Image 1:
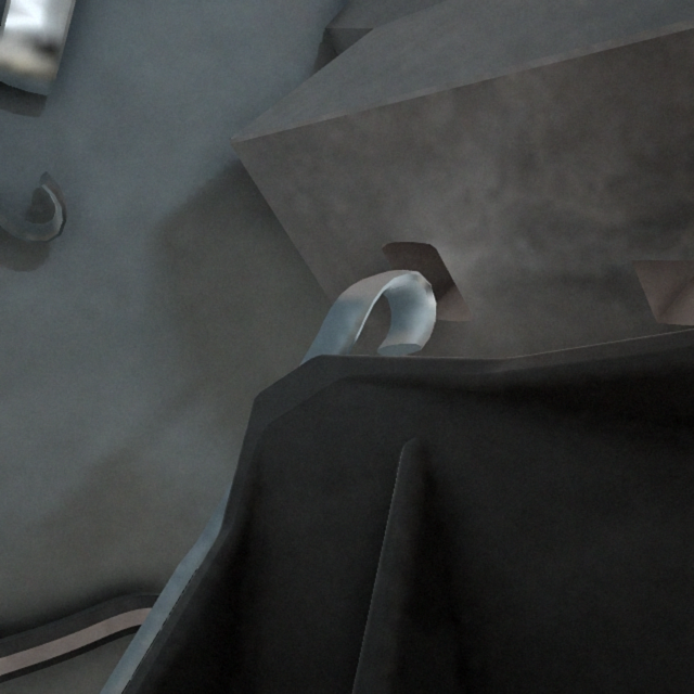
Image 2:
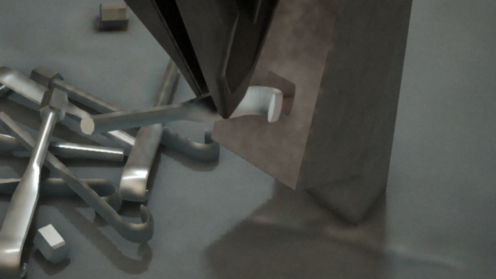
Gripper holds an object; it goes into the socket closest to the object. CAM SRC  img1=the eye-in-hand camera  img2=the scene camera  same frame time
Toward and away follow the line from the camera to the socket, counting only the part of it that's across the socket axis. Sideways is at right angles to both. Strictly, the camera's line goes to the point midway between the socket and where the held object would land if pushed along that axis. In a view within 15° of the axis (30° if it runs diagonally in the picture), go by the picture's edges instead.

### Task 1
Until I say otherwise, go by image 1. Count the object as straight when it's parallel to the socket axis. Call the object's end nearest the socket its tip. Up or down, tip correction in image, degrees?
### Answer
Down 13.4°

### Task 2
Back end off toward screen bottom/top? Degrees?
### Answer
Toward screen bottom, 13.4°

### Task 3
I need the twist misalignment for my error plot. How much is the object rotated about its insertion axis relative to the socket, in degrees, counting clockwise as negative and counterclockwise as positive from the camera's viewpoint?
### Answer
8.1°

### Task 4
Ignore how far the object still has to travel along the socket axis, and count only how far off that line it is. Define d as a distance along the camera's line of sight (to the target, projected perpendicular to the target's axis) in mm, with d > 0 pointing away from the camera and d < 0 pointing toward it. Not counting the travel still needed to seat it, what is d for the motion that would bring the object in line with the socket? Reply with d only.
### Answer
-3.1

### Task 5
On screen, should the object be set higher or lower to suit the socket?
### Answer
lower

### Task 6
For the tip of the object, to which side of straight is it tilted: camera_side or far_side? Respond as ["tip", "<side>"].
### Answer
["tip", "far_side"]

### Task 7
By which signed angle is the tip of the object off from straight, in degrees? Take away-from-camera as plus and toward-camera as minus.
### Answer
+2.3°
